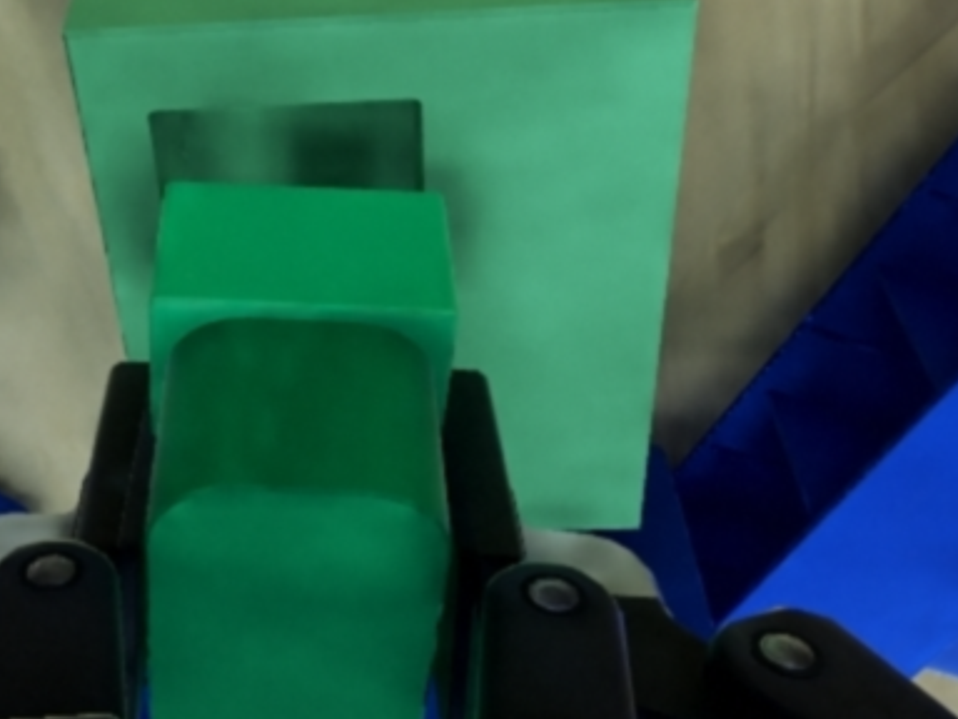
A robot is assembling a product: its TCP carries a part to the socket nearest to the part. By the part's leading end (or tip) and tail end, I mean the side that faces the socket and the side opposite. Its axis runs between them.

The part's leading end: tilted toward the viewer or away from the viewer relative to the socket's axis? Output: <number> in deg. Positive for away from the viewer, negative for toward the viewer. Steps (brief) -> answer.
Leading end at x=292, y=382
30 mm back along its center line: x=289, y=601
If it were straight, that would be at x=288, y=602
The difference has a component of 0.7 px toward the viewer
At about 5.76 px/mm, that's 0.7 / 5.76 = 0.1 mm
Its tail end leans asin(0.1 / 30) = 0° that way
Answer: 0

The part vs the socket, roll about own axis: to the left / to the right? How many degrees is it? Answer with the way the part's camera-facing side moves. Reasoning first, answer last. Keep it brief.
Across its leading end, its midline runs from x=167, y=377 to x=418, y=388
Matched to the socket, that would run from x=168, y=387 to x=418, y=378
So it's rolled about 6° to the right
Answer: 6° right

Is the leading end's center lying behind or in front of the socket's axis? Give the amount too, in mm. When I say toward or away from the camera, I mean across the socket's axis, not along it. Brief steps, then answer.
Leading end at x=292, y=382, socket at x=301, y=300
Gap along the axis ≈ 16.1 mm
Pushed straight in, it lands at x=294, y=291
Its miss has a component of 9.2 px toward the viewer
Scale that way ≈ 5.43 px/mm
Offset = 9.2 / 5.43 = 1.7 mm
Answer: 1.7 mm in front

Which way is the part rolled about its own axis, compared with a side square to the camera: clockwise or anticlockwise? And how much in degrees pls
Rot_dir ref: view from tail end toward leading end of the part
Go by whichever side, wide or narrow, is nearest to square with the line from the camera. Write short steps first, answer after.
Across its leading end, its midline runs from x=167, y=377 to x=418, y=388
Square to the camera, that would run from x=167, y=380 to x=418, y=385
So it's rolled about 2° clockwise
Answer: 2° clockwise

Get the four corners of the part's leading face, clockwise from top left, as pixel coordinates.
x=164, y=179, x=444, y=191, x=396, y=548, x=169, y=537

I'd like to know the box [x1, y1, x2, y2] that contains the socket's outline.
[146, 98, 429, 463]

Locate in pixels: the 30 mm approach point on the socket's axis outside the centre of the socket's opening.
x=299, y=485

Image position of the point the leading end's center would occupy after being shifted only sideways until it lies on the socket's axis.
x=300, y=392

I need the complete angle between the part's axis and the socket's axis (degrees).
0
